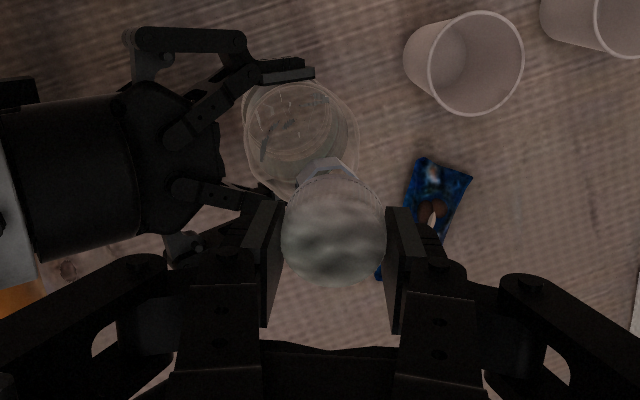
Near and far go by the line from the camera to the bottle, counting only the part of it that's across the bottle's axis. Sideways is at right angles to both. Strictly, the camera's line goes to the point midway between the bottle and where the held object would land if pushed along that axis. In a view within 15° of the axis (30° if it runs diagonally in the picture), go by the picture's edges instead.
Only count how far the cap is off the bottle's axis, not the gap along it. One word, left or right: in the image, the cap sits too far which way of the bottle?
left

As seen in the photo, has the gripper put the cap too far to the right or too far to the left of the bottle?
It has put it too far to the left.

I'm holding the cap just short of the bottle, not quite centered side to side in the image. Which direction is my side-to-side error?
Leftward.

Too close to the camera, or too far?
Too close.

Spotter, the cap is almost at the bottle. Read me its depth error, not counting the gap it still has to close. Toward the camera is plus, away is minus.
+8.3 mm

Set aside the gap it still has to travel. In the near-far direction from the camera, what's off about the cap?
It's too near the camera.

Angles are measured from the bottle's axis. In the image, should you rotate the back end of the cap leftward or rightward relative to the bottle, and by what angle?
Rightward, 13°

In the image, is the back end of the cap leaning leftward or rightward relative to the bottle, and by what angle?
Leftward, 13°
